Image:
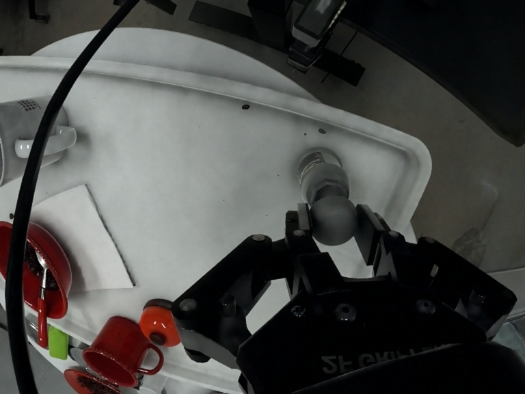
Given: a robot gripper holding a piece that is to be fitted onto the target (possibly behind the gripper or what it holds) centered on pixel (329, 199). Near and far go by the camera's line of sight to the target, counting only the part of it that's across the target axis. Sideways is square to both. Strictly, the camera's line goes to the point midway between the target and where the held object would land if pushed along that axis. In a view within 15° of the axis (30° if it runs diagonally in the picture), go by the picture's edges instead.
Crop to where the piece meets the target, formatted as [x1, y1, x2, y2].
[280, 170, 380, 270]
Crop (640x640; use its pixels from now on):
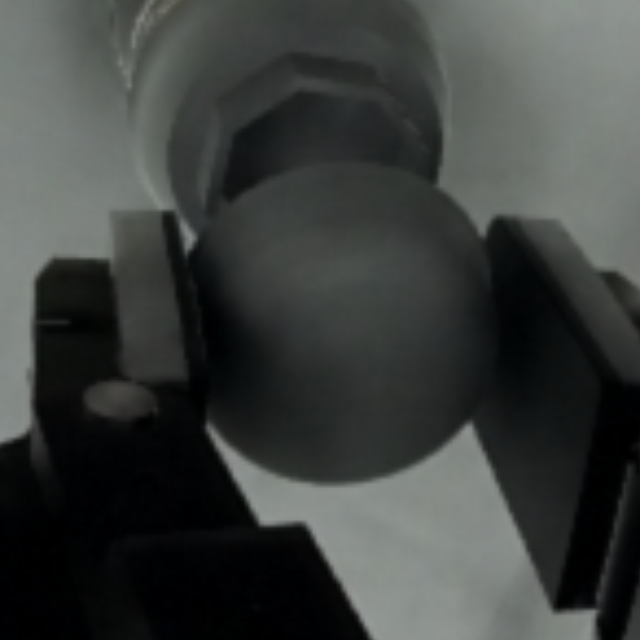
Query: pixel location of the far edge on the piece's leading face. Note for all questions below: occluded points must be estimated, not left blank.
x=377, y=425
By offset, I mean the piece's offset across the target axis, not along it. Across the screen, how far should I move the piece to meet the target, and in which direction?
2.7 mm to the right
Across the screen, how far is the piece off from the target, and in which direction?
2.7 mm to the left
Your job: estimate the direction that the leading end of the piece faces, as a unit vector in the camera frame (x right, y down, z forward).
[0.07, -0.48, 0.88]
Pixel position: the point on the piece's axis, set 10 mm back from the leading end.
x=349, y=364
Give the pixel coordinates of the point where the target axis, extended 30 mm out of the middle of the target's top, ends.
x=367, y=313
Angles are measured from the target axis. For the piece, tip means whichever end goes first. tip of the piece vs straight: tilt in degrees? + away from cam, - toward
-5.8°
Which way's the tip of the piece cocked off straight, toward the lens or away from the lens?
Toward
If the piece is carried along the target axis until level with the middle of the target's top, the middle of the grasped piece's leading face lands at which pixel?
x=302, y=214
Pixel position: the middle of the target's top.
x=318, y=185
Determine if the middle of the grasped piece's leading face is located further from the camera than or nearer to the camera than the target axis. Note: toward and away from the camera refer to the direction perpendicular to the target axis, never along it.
further
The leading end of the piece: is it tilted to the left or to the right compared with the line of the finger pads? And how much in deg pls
0.0 degrees
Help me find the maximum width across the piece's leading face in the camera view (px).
322
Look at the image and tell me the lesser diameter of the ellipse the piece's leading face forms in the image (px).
267
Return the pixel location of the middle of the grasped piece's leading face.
x=333, y=305
